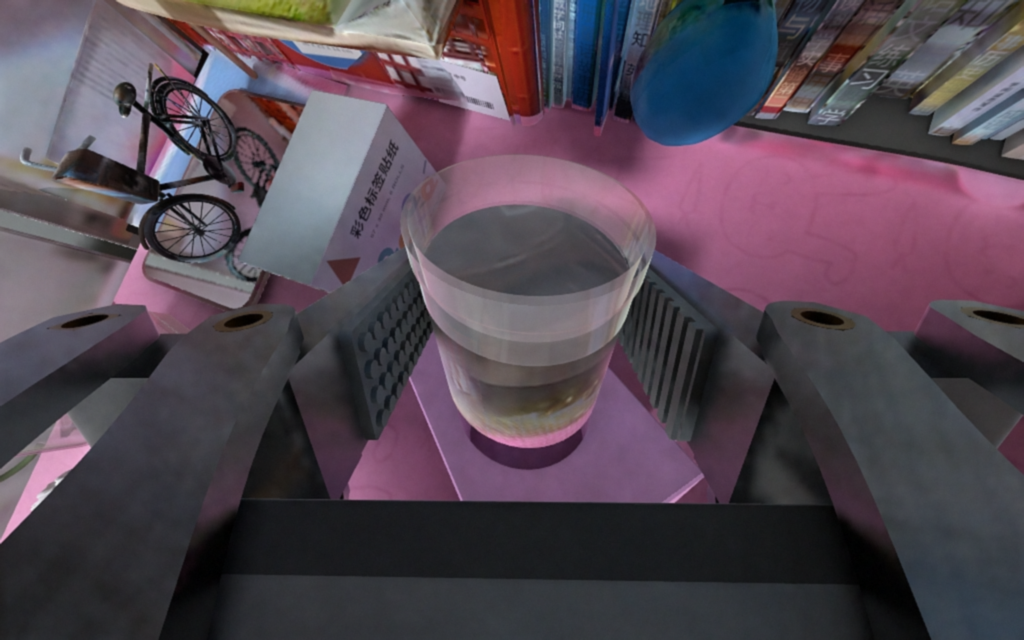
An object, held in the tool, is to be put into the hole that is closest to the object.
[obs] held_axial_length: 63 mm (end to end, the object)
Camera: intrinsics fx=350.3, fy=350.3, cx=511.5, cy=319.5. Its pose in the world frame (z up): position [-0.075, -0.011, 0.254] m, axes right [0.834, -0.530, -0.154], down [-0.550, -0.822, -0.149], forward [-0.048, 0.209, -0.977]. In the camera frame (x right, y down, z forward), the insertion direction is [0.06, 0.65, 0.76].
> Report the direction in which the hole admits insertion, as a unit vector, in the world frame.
[-0.34, -0.41, -0.85]
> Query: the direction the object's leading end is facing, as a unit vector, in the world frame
[-0.39, -0.40, -0.83]
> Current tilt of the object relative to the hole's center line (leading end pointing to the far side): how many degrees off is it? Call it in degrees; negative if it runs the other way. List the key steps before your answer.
If it were straight, the object would be seen about 32° from end-on
It's seen about 33° from end-on
Its back end leans 33 - 32 = 1° to the far side, so its leading end points to the near side
=> -1
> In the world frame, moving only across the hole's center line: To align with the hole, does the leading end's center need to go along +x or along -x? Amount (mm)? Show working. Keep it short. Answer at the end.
Move right ≈ -0.5 mm, along [0.88, -0.46, -0.13]
Move to the far side ≈ 2.8 mm, along [0.34, 0.79, -0.51]
x: -0.5 × 0.88 + 2.8 × 0.34 = 0.5 mm
=> +x, 0.5 mm
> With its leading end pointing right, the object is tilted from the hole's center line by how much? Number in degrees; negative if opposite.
-3
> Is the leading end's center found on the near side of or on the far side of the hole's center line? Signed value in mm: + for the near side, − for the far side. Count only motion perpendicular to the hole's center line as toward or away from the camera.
2.8
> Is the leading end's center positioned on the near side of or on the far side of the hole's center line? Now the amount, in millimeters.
Near side, 2.8 mm
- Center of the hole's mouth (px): [522, 396]
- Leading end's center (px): [521, 371]
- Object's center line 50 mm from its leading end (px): [523, 257]
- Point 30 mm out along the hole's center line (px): [518, 354]
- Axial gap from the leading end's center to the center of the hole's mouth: 23.2 mm
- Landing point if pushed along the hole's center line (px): [524, 403]
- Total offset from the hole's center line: 2.8 mm
